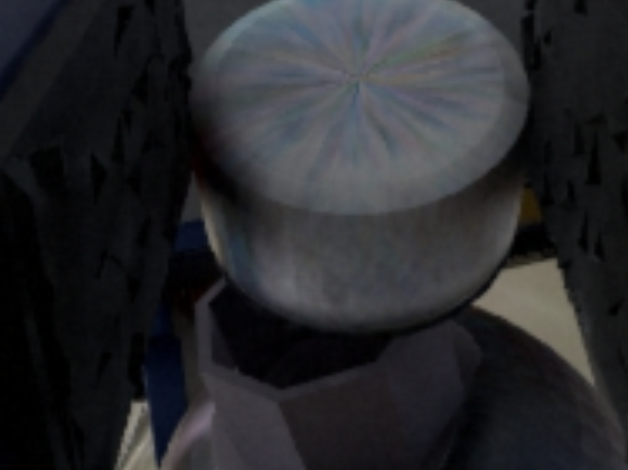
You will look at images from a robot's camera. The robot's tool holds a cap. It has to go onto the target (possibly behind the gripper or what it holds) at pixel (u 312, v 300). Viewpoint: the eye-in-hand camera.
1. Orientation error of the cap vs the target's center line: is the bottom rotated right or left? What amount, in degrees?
Left, 8 degrees
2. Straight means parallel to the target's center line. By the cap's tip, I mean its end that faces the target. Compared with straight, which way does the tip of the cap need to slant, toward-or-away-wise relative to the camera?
Toward the camera
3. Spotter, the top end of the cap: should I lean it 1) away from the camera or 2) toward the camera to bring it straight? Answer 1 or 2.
1
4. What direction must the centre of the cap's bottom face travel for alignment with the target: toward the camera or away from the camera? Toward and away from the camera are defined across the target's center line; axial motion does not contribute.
Toward
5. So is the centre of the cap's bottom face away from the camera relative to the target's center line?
Yes
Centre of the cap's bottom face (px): x=361, y=210
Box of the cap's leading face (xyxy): [208, 104, 515, 341]
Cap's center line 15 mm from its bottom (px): x=357, y=105
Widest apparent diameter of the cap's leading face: 308 px
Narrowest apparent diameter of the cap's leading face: 236 px
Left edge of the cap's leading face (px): x=209, y=243
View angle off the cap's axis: 40 degrees
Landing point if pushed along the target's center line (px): x=371, y=247
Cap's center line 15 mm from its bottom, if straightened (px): x=327, y=87
